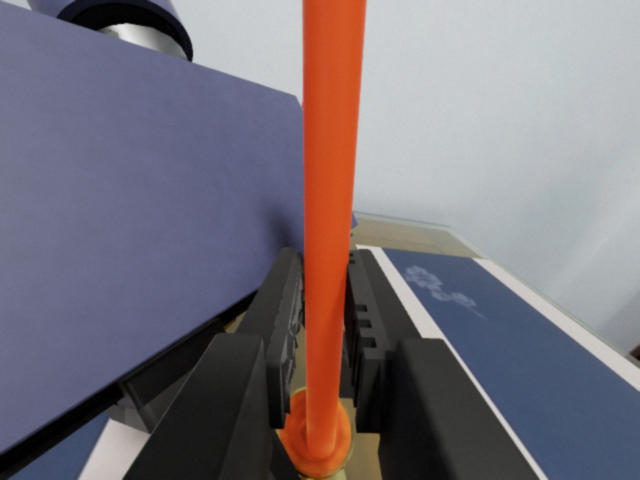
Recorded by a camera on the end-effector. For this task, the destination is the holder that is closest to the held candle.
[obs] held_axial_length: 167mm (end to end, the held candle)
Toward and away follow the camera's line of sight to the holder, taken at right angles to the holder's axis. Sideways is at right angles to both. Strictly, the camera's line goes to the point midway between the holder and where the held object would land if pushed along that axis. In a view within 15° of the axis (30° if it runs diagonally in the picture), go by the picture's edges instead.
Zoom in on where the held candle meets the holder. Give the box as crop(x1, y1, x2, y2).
crop(240, 310, 410, 480)
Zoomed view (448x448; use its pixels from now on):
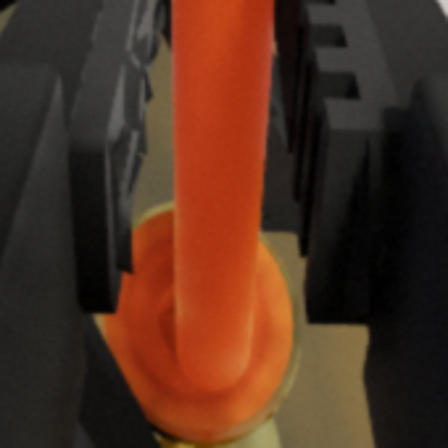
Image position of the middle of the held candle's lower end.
(213, 348)
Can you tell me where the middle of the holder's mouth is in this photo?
(200, 303)
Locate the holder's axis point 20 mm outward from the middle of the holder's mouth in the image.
(226, 234)
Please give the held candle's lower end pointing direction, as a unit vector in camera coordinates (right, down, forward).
[-0.01, 0.90, 0.44]
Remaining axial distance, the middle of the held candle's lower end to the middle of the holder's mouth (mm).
1.1 mm
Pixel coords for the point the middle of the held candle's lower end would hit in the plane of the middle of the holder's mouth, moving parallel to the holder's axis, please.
(211, 351)
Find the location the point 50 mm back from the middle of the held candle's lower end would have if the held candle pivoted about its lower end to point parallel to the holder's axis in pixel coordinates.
(301, 145)
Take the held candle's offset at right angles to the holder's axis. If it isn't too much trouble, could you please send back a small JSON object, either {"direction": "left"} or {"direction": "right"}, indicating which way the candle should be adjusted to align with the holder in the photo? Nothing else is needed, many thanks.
{"direction": "left"}
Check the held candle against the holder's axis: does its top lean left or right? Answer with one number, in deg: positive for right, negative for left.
-10.9
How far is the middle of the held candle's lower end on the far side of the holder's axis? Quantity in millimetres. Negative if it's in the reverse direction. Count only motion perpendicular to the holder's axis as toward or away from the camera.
-5.0
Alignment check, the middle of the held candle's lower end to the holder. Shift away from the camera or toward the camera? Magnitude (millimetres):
Away, 5.0 mm
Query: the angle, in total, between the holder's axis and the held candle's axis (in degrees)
11.5 degrees
